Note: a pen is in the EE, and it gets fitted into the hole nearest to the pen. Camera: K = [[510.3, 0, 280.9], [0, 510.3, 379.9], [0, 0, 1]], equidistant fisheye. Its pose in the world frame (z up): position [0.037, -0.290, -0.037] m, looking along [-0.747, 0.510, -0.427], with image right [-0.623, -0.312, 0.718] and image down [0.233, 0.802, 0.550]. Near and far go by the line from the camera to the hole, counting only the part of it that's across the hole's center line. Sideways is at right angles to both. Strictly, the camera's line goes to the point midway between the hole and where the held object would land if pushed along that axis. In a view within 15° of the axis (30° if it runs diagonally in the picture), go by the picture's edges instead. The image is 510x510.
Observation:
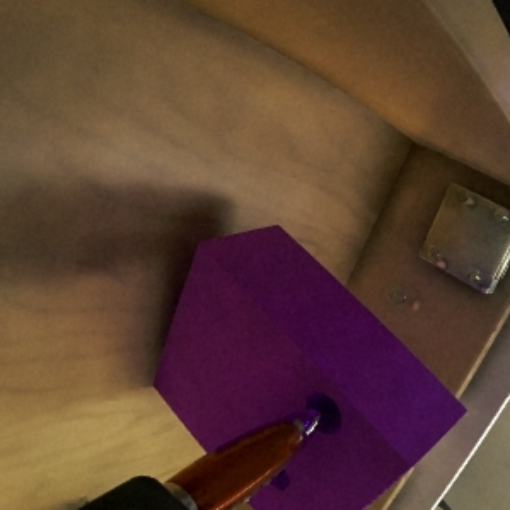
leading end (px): (316, 416)
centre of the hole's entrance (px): (323, 413)
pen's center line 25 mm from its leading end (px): (262, 452)
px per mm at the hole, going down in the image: 3.7
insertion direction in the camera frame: [0.66, -0.35, 0.66]
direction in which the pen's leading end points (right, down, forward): [0.55, -0.28, 0.78]
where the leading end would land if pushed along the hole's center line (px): (321, 413)
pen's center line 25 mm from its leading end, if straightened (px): (251, 458)
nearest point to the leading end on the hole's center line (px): (318, 416)

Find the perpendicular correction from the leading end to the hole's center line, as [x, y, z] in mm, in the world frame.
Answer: [0.0, -0.3, 0.6]

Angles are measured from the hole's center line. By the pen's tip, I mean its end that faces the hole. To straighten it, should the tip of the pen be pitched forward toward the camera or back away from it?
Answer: The tip should be pitched forward toward the camera.

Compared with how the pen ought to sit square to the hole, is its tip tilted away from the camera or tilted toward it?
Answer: Away from the camera

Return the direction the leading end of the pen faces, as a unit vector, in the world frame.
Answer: [-1.00, 0.00, -0.09]
